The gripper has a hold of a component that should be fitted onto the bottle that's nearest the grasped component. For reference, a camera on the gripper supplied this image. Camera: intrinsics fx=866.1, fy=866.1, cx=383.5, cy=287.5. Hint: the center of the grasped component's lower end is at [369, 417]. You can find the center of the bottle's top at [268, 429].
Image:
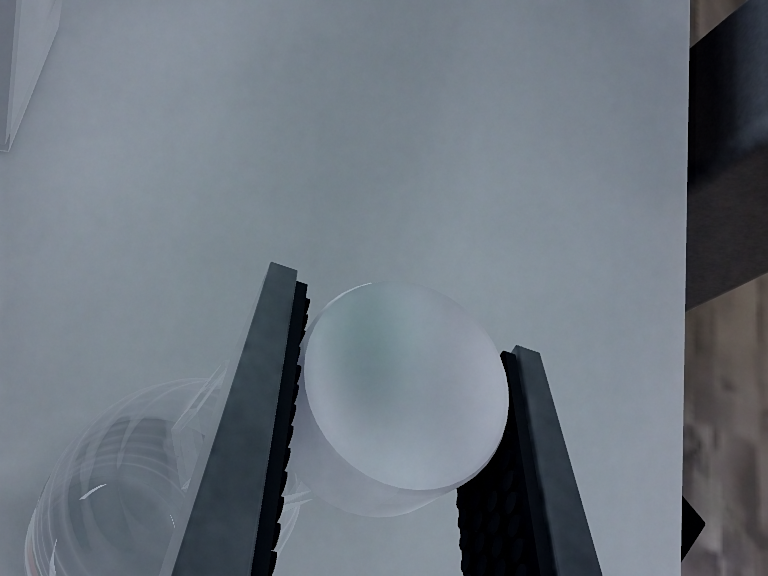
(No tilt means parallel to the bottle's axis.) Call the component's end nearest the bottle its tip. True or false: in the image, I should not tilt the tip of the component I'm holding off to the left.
False

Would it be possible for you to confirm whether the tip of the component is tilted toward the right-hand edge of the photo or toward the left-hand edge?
It is tilted toward the right-hand edge.

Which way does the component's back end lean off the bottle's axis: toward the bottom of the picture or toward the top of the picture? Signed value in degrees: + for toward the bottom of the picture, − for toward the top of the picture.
-3

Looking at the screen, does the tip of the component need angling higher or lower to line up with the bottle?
Higher

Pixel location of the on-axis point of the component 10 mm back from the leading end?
[390, 398]

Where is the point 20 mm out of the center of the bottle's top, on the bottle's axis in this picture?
[307, 399]

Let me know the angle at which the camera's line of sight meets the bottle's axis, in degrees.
21°

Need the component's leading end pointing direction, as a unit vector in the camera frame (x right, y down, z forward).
[-0.34, 0.42, 0.84]

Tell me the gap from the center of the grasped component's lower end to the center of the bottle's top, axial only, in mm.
12.7 mm

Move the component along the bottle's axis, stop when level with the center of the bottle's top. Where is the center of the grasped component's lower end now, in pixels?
[340, 434]
